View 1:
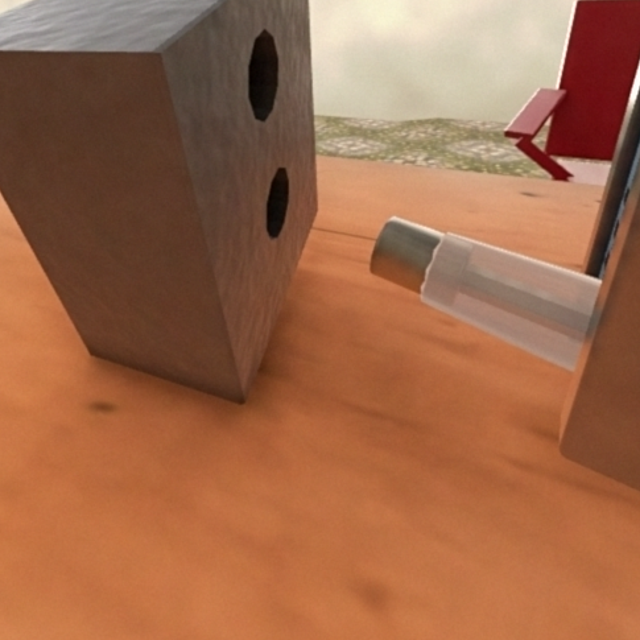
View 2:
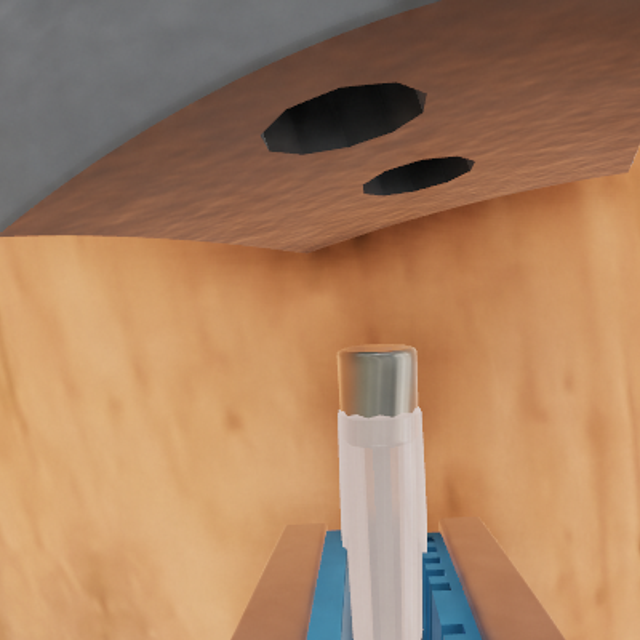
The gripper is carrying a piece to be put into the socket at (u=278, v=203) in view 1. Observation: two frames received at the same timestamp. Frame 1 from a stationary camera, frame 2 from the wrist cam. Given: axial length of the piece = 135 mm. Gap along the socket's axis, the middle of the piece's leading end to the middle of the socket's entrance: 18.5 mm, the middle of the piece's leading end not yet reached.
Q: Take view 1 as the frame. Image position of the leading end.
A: [381, 245]
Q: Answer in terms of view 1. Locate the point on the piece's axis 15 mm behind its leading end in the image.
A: [497, 290]
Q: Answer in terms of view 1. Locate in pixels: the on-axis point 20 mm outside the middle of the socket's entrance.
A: [398, 220]
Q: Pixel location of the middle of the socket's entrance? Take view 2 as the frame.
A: [418, 176]
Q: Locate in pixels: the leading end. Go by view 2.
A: [376, 347]
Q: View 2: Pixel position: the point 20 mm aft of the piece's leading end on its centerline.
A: [383, 510]
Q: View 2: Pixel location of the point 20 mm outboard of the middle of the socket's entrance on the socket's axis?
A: [465, 339]
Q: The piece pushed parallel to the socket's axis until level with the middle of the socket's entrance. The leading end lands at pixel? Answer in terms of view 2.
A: [331, 197]
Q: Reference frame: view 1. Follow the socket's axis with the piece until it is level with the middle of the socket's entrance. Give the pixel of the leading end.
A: [258, 225]
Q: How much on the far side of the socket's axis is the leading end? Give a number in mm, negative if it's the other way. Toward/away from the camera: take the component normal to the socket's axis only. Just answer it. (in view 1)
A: -9.1
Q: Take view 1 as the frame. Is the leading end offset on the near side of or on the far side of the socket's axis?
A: near side
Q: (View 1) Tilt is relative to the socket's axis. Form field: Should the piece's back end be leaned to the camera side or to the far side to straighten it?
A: The back end should be leaned 9° to the far side.
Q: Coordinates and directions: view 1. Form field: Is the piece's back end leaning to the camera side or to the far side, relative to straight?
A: The back end leans 9° to the camera side.
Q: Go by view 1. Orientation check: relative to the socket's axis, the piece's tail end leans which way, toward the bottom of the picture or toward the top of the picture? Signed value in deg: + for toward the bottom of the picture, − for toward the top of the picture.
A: 12
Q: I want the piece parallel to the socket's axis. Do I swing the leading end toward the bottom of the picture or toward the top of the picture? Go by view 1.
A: down
